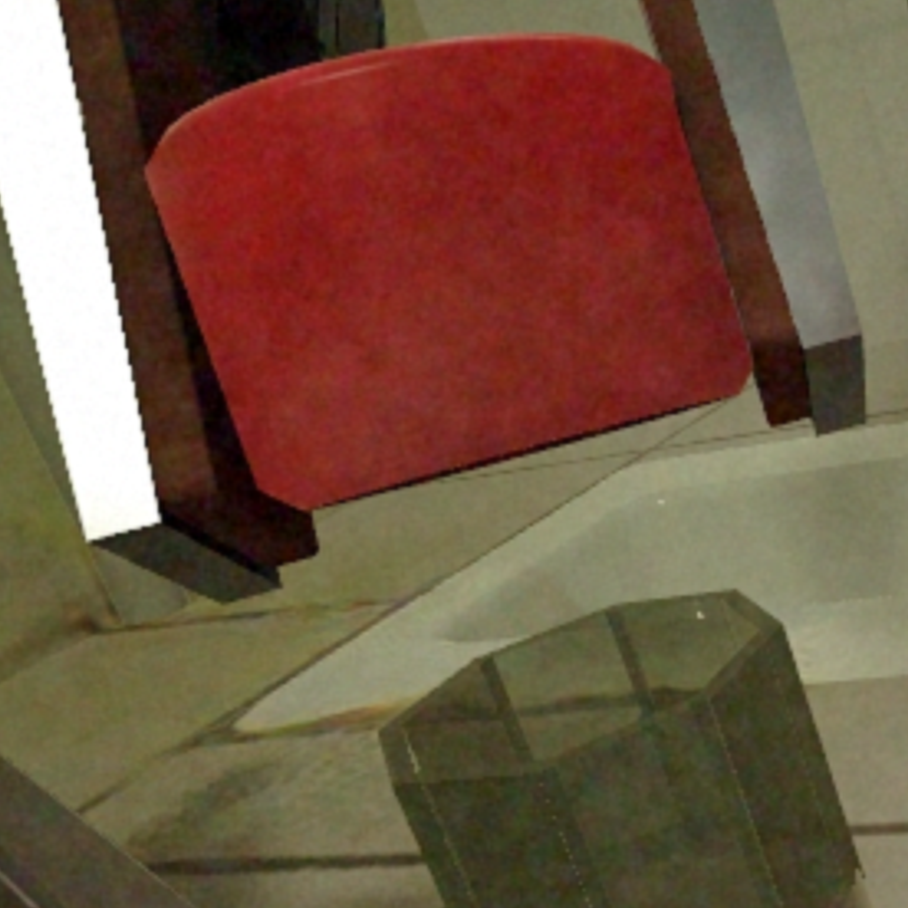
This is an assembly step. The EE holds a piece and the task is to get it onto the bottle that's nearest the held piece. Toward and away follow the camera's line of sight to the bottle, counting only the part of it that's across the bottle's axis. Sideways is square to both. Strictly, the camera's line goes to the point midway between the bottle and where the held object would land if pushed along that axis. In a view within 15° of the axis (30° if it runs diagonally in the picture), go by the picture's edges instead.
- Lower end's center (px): (533,450)
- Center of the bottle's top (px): (582,676)
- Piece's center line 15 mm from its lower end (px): (459,225)
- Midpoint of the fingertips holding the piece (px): (527,458)
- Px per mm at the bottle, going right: 16.7
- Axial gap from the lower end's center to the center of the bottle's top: 13.5 mm
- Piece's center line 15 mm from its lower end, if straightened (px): (449,224)
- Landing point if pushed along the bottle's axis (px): (601,633)
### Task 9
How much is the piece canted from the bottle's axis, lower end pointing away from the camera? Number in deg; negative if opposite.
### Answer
-11
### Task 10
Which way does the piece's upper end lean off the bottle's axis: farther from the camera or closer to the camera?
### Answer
Farther
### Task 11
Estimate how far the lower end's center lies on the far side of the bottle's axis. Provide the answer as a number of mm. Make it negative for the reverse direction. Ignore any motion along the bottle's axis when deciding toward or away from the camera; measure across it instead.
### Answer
7.1
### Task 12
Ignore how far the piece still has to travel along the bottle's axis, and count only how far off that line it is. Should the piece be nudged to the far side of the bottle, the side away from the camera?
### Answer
No
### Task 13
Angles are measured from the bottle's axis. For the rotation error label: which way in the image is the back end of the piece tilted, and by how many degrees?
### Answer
Right, 2°
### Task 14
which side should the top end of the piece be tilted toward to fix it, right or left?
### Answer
left
